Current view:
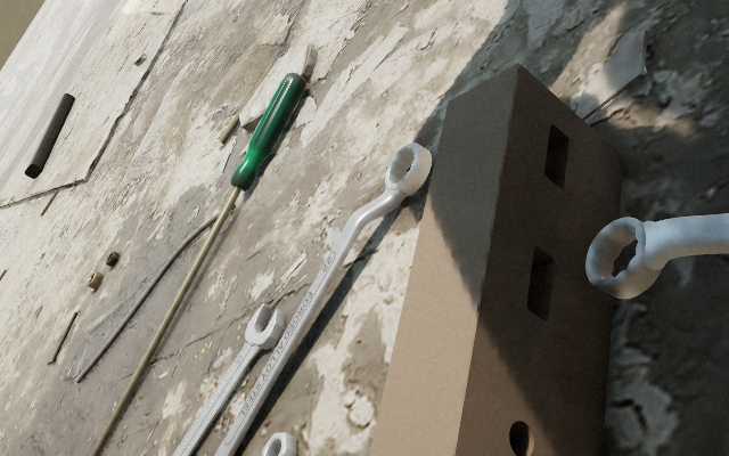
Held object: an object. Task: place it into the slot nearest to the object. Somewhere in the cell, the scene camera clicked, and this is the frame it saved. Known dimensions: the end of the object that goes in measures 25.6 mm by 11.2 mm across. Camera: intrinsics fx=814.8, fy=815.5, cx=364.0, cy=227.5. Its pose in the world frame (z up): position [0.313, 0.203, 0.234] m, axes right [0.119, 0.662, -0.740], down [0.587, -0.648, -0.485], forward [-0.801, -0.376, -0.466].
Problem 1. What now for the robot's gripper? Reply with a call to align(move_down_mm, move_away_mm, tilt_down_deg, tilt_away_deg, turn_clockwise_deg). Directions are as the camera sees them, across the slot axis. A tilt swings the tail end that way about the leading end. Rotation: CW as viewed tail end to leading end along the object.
align(-1.2, -2.3, 7, 3, 2)
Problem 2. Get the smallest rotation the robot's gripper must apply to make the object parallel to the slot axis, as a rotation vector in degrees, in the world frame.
[-6, 3, -3]
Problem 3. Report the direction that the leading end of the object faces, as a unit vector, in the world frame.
[-0.43, -0.90, -0.11]
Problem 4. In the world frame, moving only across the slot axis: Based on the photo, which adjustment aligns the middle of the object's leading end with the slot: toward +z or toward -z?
+z
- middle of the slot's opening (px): (541, 283)
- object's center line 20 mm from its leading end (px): (642, 250)
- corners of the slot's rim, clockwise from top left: (534, 244), (555, 259), (548, 323), (526, 308)
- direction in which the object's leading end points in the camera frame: [-0.56, 0.38, 0.73]
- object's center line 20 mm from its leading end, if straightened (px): (646, 256)
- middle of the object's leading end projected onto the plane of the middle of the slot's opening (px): (545, 285)
